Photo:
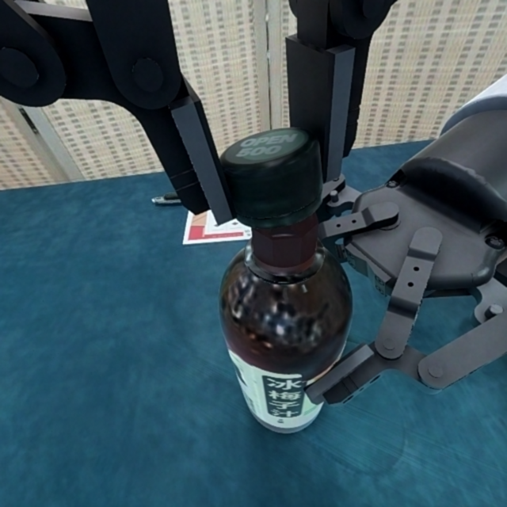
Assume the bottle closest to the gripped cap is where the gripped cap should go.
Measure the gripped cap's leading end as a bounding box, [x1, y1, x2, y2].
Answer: [233, 179, 323, 229]
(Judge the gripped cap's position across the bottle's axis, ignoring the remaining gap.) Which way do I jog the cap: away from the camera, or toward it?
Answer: away
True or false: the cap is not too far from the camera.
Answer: True
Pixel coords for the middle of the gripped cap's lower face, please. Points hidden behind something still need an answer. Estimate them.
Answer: (277, 202)
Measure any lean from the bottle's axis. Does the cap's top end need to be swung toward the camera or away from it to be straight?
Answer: The top end needs to be swung toward the camera.
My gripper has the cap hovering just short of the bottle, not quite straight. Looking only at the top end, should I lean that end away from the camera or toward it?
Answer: Toward the camera.
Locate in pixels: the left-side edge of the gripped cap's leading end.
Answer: (234, 209)
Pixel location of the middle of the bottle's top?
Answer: (283, 216)
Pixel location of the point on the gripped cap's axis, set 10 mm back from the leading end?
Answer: (271, 174)
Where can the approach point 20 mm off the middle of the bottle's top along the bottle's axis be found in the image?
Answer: (282, 163)
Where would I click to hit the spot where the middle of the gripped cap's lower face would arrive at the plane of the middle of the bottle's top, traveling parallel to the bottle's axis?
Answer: (277, 218)
